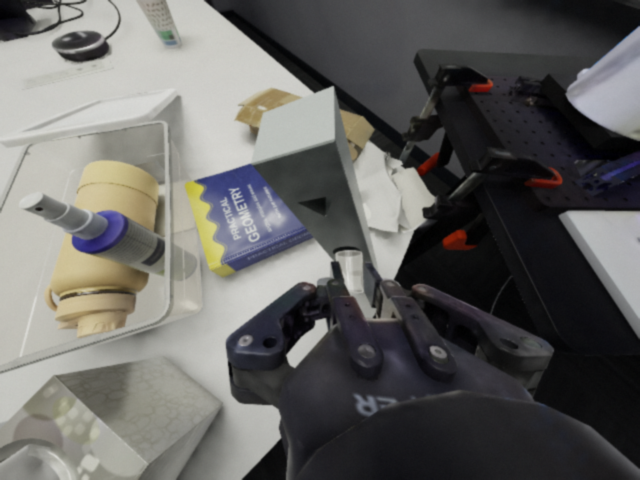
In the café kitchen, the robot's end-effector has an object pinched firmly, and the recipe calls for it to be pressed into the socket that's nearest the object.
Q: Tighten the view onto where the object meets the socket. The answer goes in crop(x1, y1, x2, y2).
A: crop(300, 210, 400, 310)
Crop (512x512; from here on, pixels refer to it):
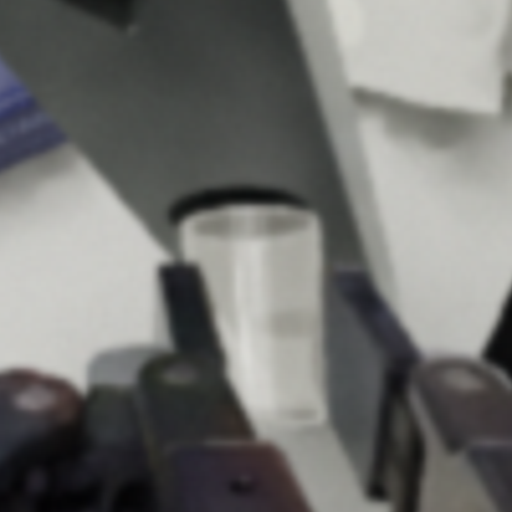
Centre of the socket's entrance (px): [237, 214]
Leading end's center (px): [249, 223]
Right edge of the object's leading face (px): [318, 221]
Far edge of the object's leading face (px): [250, 240]
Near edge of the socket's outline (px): [236, 186]
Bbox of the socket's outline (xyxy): [167, 186, 309, 238]
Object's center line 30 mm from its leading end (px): [257, 396]
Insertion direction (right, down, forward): [0.02, -0.90, 0.43]
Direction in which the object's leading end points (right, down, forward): [0.01, -0.94, 0.33]
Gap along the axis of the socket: 2 mm
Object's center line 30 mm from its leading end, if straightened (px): [257, 393]
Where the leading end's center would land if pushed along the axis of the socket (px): [249, 213]
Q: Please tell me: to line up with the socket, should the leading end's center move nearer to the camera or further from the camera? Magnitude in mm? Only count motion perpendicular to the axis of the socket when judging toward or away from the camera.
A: Unclear from this view: somewhere between 9 mm nearer and 2 mm further. A closer look or another angle would help.
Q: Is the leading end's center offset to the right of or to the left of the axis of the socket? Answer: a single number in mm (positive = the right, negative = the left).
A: +2
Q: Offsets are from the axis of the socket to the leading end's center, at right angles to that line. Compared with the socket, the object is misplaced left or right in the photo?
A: Right
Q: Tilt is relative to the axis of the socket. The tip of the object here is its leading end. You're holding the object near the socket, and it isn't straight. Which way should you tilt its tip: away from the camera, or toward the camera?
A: away
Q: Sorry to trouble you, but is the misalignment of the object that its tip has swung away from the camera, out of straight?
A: No
